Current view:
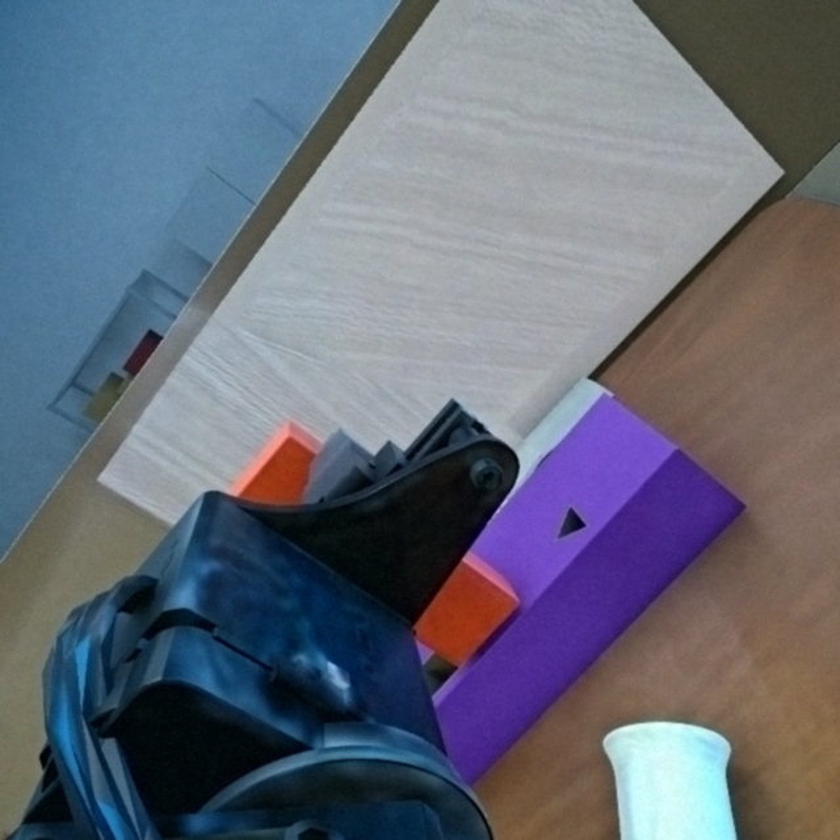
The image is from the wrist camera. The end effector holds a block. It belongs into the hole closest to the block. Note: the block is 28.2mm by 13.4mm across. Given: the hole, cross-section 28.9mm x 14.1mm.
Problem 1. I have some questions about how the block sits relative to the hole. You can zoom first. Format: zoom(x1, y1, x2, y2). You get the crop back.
zoom(60, 360, 520, 820)
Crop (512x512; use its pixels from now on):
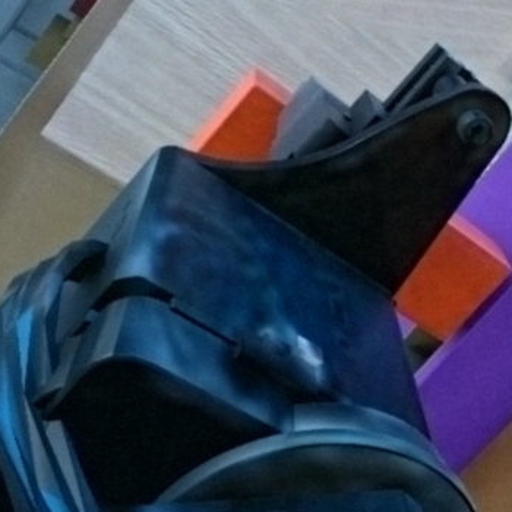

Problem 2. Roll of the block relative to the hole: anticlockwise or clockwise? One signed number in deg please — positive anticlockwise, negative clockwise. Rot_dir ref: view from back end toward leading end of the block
3

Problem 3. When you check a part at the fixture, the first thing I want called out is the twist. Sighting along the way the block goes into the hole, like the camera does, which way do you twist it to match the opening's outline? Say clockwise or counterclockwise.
clockwise

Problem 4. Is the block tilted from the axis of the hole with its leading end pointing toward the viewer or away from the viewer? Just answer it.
toward

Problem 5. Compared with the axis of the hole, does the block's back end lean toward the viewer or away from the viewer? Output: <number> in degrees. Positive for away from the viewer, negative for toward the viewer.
2

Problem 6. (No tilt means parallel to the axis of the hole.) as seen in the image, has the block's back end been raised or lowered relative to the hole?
it's been raised.

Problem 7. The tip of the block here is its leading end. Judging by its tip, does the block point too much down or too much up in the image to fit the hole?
down

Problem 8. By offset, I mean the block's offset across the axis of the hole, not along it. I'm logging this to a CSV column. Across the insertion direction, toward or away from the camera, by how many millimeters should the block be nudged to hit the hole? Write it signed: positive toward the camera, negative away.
-14

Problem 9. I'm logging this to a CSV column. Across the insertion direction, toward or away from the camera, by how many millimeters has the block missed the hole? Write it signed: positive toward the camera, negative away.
14

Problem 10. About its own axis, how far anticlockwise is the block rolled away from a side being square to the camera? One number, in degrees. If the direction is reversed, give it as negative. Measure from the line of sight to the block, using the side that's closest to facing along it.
-20
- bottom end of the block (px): x=472, y=292
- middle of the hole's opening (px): x=434, y=328
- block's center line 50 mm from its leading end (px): x=336, y=199
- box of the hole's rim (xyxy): [399, 278, 473, 380]
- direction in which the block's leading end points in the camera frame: [0.73, 0.59, 0.35]
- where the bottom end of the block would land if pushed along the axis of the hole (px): x=482, y=298
